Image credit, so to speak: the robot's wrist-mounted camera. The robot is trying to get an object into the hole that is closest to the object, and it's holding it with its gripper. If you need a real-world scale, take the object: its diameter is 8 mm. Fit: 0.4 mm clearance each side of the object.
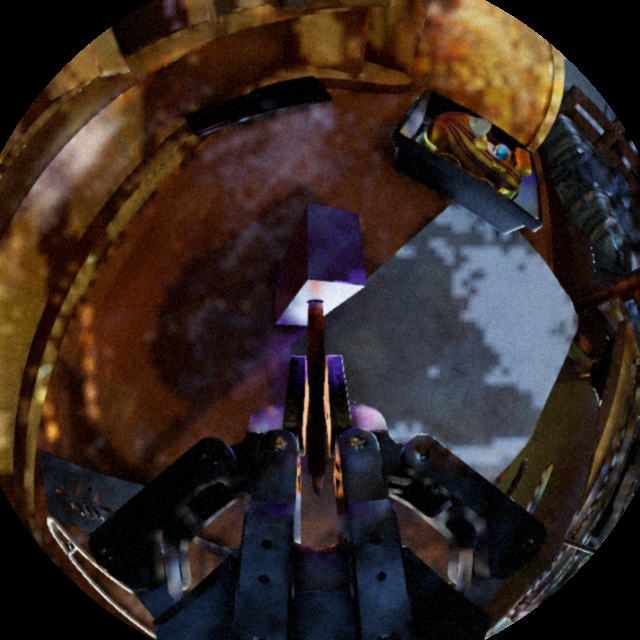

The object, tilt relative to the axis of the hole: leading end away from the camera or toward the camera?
away
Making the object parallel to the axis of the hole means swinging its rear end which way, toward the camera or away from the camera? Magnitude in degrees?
away, 5°
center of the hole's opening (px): (315, 301)
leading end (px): (315, 304)
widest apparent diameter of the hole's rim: 18 px
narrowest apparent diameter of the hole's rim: 5 px
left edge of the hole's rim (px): (306, 302)
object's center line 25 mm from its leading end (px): (315, 354)
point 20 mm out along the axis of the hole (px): (316, 341)
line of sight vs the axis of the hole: 72°
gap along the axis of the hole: 2.2 mm
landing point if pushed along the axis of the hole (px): (315, 300)
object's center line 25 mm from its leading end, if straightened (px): (316, 355)
